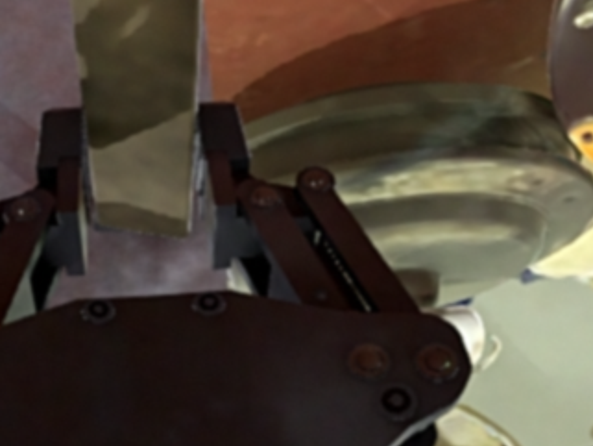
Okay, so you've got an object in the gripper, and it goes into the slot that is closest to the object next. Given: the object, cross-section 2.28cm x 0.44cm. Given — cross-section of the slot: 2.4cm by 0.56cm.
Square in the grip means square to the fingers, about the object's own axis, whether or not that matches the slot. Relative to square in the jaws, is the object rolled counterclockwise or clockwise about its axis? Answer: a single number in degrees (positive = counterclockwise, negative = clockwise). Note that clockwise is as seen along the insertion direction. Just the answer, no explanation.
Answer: -15
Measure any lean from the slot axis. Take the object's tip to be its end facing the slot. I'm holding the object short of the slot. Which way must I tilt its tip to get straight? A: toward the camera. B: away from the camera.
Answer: B
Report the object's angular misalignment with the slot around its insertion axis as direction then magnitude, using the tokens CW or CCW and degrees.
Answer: CW 14
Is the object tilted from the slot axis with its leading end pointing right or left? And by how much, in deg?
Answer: 9 degrees right
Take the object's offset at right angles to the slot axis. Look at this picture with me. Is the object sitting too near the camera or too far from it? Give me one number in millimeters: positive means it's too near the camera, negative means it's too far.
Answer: +4 mm
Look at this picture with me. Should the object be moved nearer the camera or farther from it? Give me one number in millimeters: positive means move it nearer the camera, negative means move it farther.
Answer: -4 mm
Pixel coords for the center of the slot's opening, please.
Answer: (139, 221)
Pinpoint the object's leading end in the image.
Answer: (143, 226)
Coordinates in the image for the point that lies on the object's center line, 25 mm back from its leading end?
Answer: (141, 172)
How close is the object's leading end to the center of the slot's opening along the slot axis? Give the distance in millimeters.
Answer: 9 mm
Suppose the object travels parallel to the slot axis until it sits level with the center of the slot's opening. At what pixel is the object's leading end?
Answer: (140, 237)
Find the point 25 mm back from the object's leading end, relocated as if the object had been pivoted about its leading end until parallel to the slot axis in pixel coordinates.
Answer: (154, 189)
